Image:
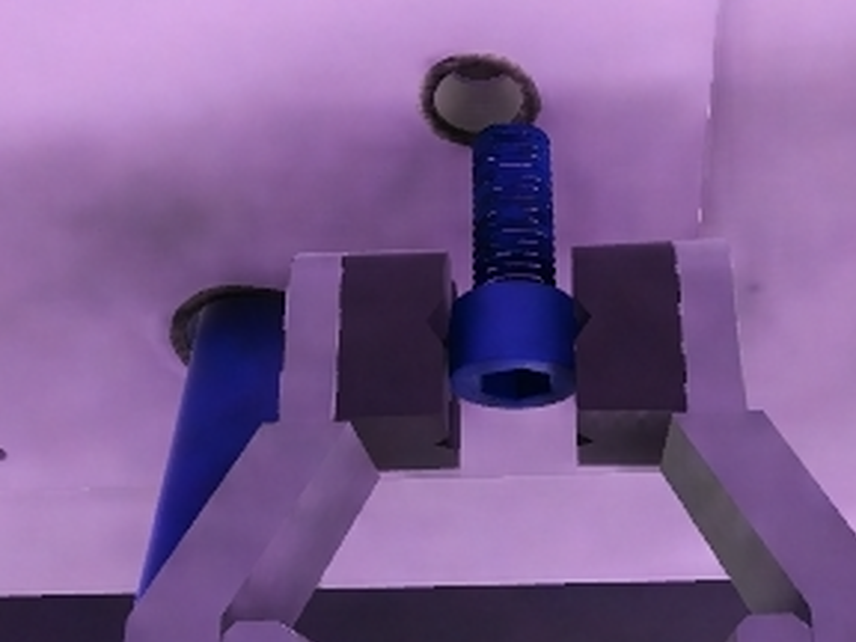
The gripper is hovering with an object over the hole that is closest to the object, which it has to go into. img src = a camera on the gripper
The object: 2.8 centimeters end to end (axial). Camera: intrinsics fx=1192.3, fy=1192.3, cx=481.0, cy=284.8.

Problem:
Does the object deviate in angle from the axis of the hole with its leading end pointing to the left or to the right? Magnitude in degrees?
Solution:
0°

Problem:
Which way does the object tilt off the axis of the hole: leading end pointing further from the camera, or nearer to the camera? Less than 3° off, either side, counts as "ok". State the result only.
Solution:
nearer

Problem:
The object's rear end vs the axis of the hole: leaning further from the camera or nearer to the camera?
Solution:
further

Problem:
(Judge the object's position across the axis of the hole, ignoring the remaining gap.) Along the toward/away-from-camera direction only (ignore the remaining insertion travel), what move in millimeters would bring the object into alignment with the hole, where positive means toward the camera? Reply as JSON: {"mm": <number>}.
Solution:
{"mm": 2.3}

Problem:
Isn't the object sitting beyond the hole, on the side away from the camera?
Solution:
Yes

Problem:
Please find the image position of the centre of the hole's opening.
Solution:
[478, 102]

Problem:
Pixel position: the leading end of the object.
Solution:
[511, 141]

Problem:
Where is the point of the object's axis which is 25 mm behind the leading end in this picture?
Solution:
[511, 357]

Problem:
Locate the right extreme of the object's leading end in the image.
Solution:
[550, 141]

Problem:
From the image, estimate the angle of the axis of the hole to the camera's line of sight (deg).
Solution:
39°

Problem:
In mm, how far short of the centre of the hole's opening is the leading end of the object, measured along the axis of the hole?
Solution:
3.6 mm

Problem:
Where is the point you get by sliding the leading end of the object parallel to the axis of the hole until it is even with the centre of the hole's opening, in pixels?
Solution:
[511, 119]

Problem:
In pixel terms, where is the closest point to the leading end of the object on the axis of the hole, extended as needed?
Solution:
[477, 124]
